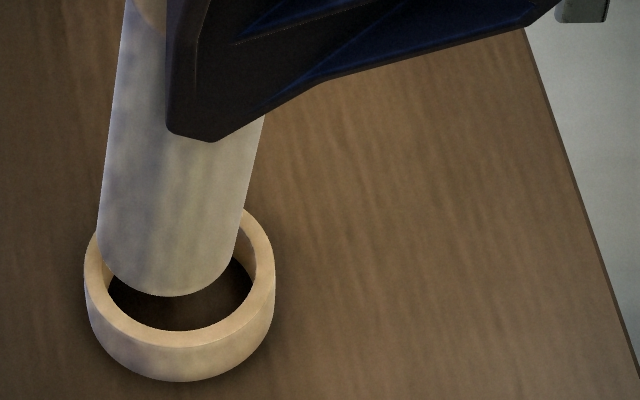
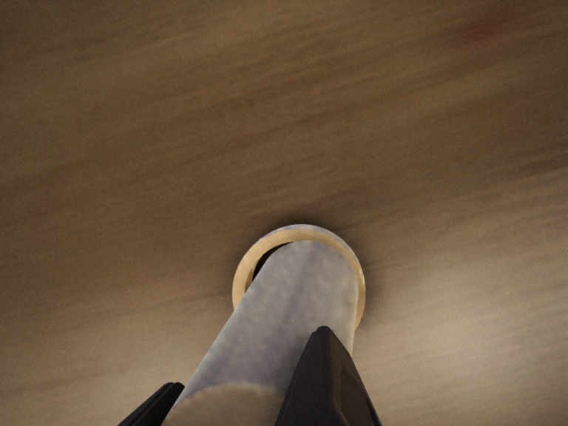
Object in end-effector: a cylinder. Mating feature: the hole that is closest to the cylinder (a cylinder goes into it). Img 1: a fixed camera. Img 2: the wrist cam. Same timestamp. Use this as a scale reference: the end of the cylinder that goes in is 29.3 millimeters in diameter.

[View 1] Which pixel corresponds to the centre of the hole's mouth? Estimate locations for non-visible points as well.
[179, 265]
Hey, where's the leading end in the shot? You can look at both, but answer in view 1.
[165, 237]
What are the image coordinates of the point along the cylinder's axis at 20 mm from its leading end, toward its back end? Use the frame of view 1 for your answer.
[174, 187]
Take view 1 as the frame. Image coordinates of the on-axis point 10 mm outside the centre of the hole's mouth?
[177, 238]
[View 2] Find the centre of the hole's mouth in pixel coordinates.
[298, 295]
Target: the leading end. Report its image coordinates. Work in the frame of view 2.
[308, 288]
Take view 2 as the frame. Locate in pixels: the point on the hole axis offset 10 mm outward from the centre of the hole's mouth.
[295, 302]
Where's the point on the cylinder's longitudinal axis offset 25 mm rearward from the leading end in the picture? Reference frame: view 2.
[297, 319]
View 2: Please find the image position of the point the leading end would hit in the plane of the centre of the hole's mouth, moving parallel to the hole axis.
[309, 284]
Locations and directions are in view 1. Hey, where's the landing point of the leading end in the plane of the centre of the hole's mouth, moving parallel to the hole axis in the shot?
[166, 251]
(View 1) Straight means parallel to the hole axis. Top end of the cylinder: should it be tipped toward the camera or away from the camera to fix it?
away
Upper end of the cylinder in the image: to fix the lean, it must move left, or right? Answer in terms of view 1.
left
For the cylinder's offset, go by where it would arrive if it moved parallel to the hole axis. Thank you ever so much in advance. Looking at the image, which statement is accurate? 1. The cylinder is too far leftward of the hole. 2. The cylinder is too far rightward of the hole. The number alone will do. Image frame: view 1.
1
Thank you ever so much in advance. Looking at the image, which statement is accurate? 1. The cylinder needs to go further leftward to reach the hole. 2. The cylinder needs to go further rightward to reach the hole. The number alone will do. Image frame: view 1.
2
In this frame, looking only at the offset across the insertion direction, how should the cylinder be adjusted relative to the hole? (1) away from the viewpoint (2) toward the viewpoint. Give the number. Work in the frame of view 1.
2
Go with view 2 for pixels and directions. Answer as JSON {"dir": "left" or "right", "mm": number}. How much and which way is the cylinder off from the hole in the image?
{"dir": "right", "mm": 3.3}
